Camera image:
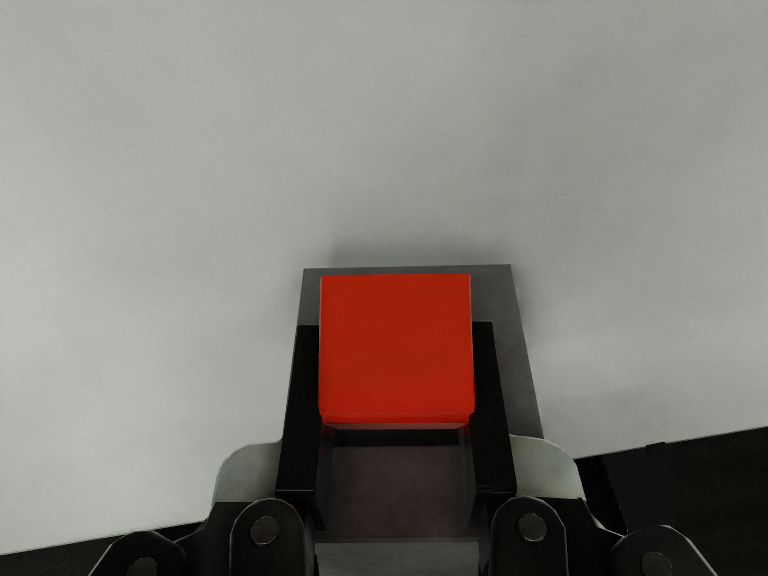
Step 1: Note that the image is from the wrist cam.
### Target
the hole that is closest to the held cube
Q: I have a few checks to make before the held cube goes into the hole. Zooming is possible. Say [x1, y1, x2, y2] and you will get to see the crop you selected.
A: [310, 220, 590, 500]
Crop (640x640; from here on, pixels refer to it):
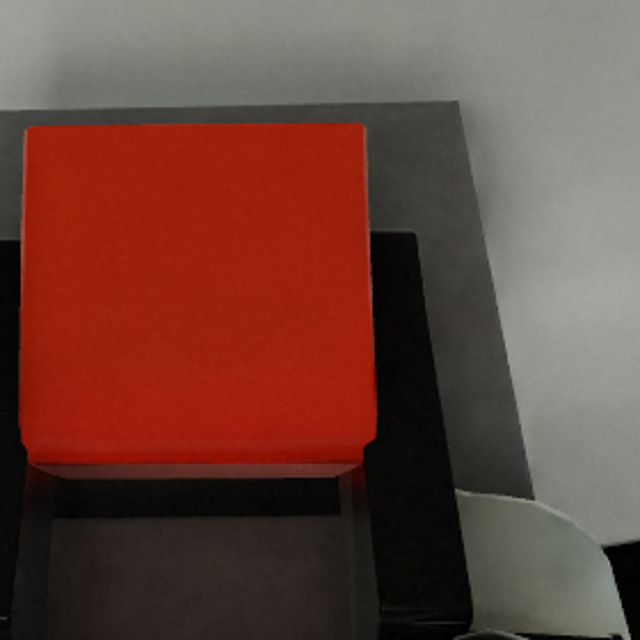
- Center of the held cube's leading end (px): (197, 336)
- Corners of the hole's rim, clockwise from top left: (42, 242), (346, 237), (375, 515), (19, 519)
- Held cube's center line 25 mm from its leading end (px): (197, 296)
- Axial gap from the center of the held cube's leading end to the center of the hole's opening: 7.2 mm
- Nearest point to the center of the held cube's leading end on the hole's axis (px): (194, 331)
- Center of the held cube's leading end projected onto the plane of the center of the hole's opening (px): (198, 372)
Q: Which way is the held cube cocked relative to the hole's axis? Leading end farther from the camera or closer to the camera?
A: Farther
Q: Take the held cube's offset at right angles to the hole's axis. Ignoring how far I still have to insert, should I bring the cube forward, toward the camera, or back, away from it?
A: I should bring it back.
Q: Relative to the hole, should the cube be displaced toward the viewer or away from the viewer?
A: Away from the viewer
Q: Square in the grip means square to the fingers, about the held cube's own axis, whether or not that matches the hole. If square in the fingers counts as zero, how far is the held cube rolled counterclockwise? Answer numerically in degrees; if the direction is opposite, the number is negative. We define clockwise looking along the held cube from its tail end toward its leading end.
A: 0
